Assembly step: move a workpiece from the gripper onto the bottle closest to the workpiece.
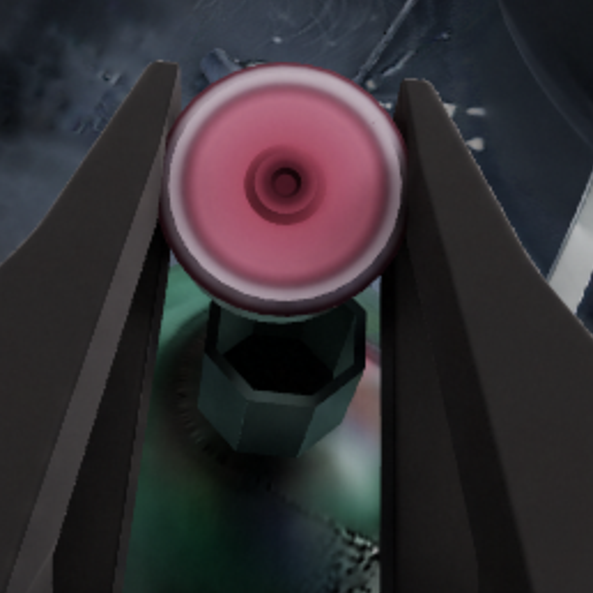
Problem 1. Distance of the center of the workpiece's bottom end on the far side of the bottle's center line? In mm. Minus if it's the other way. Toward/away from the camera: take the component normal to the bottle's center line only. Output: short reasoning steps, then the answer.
Leading end at (279, 212), bottle at (287, 332)
Gap along the axis ≈ 10.8 mm
Pushed straight on, it lands at (269, 260)
Its miss has a component of 65.8 px away from the camera
Scale that way ≈ 7.07 px/mm
Offset = 65.8 / 7.07 = 9.3 mm
So: 9.3
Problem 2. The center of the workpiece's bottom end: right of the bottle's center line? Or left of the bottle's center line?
left
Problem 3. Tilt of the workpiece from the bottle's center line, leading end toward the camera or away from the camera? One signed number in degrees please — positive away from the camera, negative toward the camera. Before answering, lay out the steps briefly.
If it were straight, the workpiece would be seen about 34° from end-on
It's seen about 8° from end-on
Its tail end leans 34 - 8 = 26° toward the camera, so its leading end points away from the camera
So: 26
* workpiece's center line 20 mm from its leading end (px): (285, 184)
